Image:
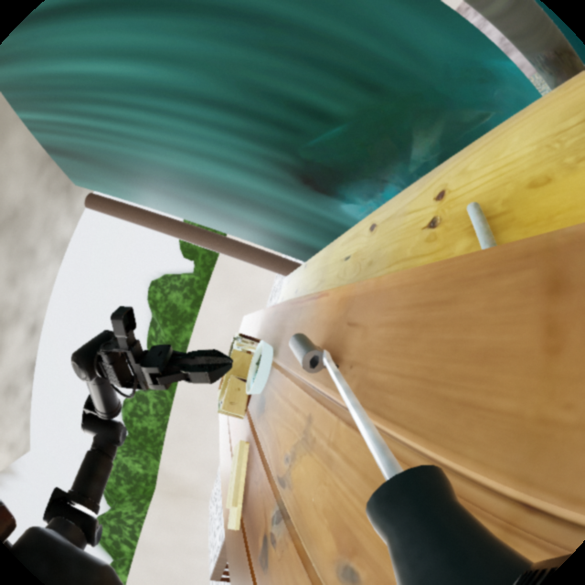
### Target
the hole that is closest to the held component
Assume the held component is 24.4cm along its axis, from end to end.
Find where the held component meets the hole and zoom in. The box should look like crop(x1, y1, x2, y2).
crop(270, 310, 370, 410)
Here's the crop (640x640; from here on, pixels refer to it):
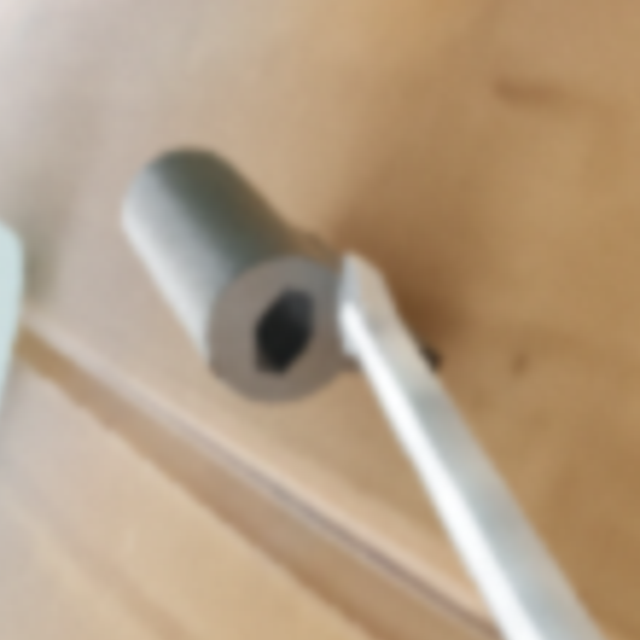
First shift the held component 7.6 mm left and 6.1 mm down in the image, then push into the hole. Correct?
No. Tilt the held component's rear end 9° right and 3° down in the image, pivoting on its leading end. Then make that move, and slide it straight in.
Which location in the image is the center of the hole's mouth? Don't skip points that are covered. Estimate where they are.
[283, 332]
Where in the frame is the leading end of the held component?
[345, 281]
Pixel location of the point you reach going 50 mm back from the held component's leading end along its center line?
[427, 423]
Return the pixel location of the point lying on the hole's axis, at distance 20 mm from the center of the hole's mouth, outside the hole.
[331, 392]
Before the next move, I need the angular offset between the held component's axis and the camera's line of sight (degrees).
18°
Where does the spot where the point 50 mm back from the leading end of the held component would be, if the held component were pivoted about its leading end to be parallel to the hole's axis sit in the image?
[502, 440]
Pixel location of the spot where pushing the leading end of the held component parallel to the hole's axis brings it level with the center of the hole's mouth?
[344, 280]
